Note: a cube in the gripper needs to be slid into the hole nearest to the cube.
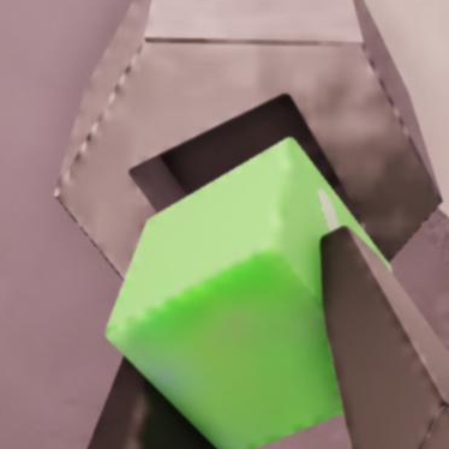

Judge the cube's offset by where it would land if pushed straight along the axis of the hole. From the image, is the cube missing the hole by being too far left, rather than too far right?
No

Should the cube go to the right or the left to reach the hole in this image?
The left

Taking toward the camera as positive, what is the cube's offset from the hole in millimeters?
3.2 mm

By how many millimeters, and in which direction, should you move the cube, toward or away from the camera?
3.2 mm away from the camera

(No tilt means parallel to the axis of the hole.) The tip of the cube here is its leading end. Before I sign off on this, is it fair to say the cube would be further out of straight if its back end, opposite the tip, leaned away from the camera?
No

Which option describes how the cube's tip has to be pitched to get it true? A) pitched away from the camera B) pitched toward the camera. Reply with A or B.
B

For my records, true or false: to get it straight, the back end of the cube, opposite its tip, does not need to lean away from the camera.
False

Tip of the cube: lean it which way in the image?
Left

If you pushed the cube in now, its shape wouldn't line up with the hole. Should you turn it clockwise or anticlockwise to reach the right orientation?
Turn it clockwise.

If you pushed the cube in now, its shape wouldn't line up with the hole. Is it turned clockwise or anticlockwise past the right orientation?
It's turned anticlockwise past it.
